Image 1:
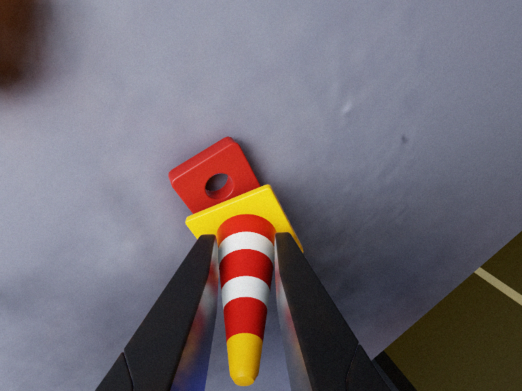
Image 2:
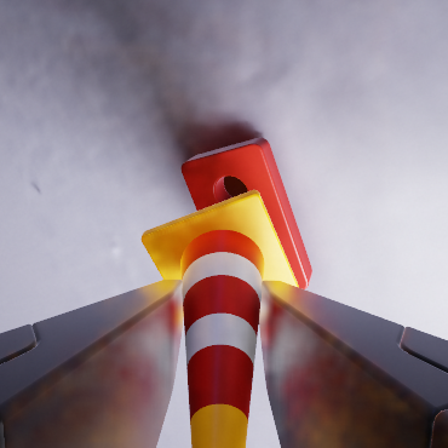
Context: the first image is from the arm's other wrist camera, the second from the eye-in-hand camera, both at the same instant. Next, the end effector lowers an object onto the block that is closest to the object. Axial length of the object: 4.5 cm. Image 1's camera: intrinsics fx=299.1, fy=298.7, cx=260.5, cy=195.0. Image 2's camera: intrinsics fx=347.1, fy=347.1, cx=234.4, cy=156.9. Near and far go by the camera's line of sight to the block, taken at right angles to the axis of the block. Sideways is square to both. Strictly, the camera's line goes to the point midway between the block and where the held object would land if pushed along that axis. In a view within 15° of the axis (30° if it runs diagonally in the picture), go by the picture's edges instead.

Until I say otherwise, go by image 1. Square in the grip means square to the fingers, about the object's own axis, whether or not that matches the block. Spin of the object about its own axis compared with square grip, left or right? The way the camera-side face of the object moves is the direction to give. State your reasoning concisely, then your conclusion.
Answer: Across its leading end, its midline runs from [208, 247] to [287, 217]
Square in the fingers, that would run from [202, 234] to [291, 232]
So it's rolled about 24° left
Final answer: Left
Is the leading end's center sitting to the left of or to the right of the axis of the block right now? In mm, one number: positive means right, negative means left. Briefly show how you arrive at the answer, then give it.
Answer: Leading end at [246, 233], block at [232, 207]
Gap along the axis ≈ 16.0 mm
Pushed straight on, it lands at [230, 207]
Its miss has a component of 2.0 px left
Scale that way ≈ 2.8 px/mm
Offset = 2.0 / 2.8 = 0.7 mm
Final answer: -0.7
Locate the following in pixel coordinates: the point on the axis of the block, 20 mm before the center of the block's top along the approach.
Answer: [253, 239]
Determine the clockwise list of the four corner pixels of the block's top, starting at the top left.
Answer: [167, 183], [236, 140], [281, 224], [228, 260]
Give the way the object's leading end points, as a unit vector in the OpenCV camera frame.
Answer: [-0.03, -0.54, 0.84]
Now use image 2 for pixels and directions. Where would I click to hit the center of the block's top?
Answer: [243, 226]
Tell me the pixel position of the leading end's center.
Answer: [222, 259]
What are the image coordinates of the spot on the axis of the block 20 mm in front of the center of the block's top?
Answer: [212, 269]
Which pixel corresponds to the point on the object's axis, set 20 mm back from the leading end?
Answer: [221, 326]
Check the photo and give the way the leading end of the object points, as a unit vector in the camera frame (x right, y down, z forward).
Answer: [-0.02, -0.32, 0.95]
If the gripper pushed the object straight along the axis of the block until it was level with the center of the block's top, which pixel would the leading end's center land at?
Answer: [245, 226]
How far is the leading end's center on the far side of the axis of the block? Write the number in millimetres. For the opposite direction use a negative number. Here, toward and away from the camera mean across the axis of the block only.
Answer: -0.5
